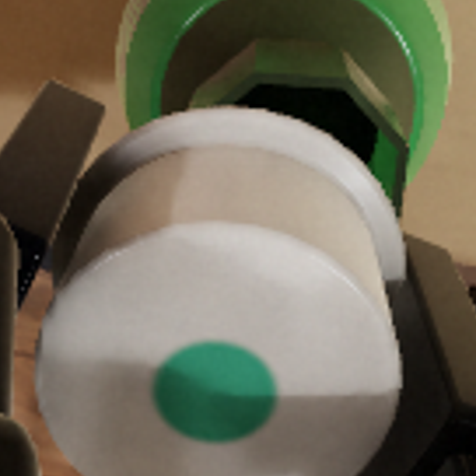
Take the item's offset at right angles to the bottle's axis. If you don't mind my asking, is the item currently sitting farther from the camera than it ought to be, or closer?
farther

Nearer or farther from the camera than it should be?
farther

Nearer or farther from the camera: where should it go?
nearer

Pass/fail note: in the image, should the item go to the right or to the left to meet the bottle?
To the right

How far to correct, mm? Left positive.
-7.0 mm
